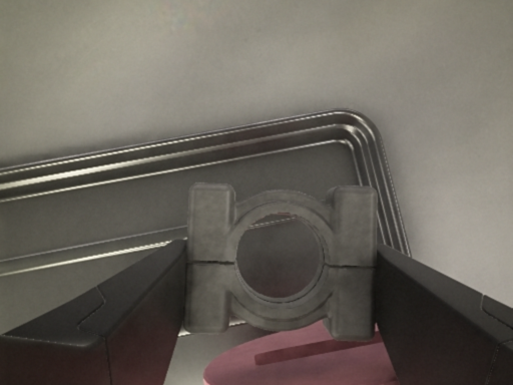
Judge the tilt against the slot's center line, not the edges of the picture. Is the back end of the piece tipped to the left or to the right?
right
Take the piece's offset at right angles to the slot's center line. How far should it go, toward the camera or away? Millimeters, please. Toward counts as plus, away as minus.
-35 mm
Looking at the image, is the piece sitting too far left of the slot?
Yes
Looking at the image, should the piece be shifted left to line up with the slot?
No
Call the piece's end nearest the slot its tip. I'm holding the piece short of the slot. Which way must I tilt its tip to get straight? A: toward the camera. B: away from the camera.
A
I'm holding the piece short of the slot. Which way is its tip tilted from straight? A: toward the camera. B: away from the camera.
B
